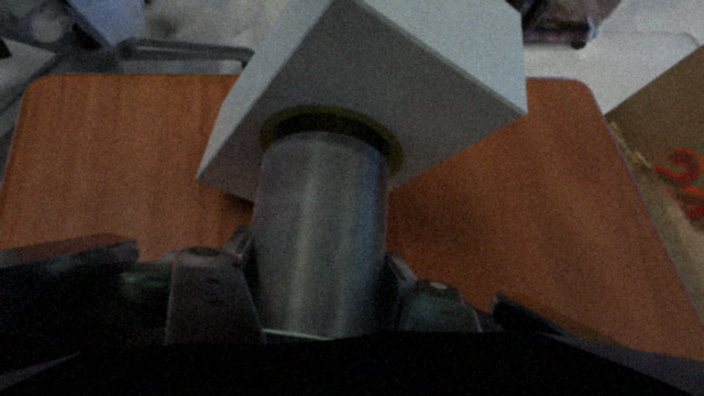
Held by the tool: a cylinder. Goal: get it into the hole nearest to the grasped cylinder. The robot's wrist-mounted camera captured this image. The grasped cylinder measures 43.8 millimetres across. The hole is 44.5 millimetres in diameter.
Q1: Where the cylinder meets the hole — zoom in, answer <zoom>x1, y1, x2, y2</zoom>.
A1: <zoom>110, 26, 480, 396</zoom>
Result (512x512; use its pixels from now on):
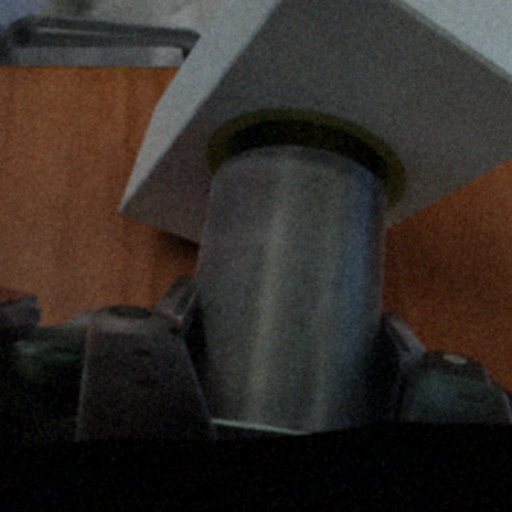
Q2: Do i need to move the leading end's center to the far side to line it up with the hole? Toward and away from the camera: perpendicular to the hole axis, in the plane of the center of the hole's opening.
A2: yes
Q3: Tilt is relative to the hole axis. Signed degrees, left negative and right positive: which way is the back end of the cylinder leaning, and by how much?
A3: +3°
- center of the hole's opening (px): [306, 175]
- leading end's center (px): [300, 197]
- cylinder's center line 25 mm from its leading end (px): [289, 288]
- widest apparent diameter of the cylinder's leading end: 175 px
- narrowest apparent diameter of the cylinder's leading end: 91 px
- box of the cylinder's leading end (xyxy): [212, 144, 387, 238]
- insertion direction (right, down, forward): [0.14, -0.87, 0.48]
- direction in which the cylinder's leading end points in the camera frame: [0.08, -0.88, 0.47]
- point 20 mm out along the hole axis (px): [293, 241]
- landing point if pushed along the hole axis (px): [305, 169]
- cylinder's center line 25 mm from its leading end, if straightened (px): [282, 287]
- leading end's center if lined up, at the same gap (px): [300, 202]
